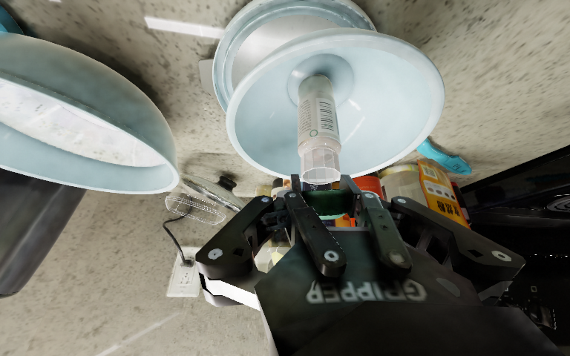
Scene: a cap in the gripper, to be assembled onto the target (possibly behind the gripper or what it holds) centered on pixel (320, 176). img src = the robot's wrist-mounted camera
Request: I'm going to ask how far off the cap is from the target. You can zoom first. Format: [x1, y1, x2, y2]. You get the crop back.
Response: [260, 130, 360, 230]
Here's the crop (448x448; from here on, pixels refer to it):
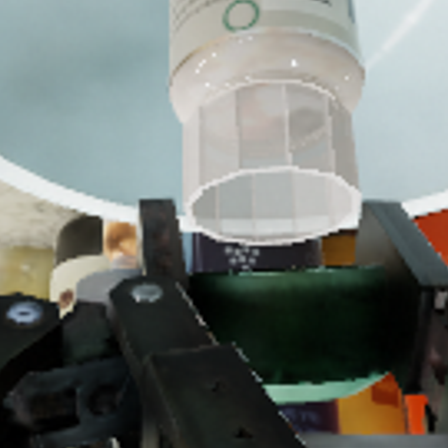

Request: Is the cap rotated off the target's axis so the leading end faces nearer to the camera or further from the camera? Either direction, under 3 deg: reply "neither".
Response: nearer

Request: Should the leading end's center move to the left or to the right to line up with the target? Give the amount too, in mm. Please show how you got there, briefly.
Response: Leading end at (274, 267), target at (271, 209)
Gap along the axis ≈ 12.5 mm
Pushed straight on, it lands at (270, 209)
Its miss has a component of 0.8 px to the left
Scale that way ≈ 5.19 px/mm
Offset = 0.8 / 5.19 = 0.2 mm
Answer: right, 0.2 mm
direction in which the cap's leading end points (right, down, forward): [-0.06, -1.00, 0.07]
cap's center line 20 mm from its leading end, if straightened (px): (280, 371)
